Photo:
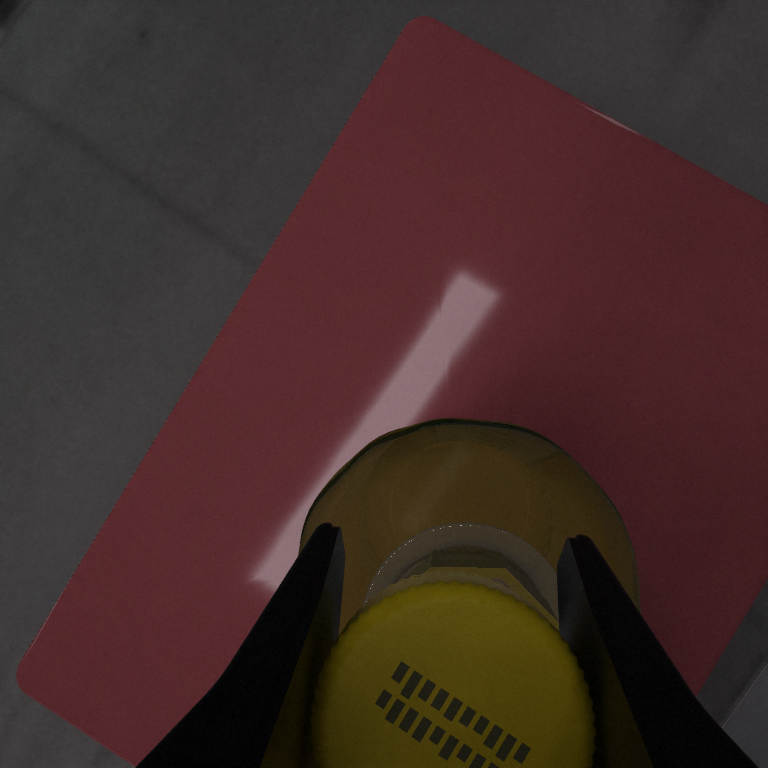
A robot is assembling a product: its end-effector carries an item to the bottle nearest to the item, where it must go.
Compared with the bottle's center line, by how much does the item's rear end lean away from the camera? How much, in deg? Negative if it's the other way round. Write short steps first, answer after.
If it were straight, the item would be seen about 17° from end-on
It's seen about 10° from end-on
Its rear end leans 17 - 10 = 7° nearer to the camera, so its leading end points further from the camera
=> -7

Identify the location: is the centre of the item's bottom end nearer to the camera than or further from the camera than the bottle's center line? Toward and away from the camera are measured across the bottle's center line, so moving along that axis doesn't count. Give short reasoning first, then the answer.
Leading end at (448, 695), bottle at (467, 658)
Gap along the axis ≈ 6.5 mm
Pushed straight on, it lands at (448, 681)
Its miss has a component of 23.1 px further from the camera
Scale that way ≈ 7.45 px/mm
Offset = 23.1 / 7.45 = 3.1 mm
=> further

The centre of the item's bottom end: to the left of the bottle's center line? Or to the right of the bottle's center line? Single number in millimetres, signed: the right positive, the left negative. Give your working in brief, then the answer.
Leading end at (448, 695), bottle at (467, 658)
Gap along the axis ≈ 6.5 mm
Pushed straight on, it lands at (448, 681)
Its miss has a component of 19.7 px to the left
Scale that way ≈ 7.37 px/mm
Offset = 19.7 / 7.37 = 2.7 mm
=> -2.7

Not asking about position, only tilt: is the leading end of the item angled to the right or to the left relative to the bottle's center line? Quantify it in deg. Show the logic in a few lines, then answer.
Leading end at (448, 695)
10 mm back along its center line: (450, 711)
If it were straight, that would be at (448, 721)
The difference has a component of 2.3 px to the right
At about 8.5 px/mm, that's 2.3 / 8.5 = 0.3 mm
Its rear end leans asin(0.3 / 10) = 2° that way, so its leading end points to the left
=> left, 2°

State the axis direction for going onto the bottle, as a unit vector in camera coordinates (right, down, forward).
[0.08, 0.05, 1.00]

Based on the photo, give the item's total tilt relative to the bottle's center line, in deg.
7°
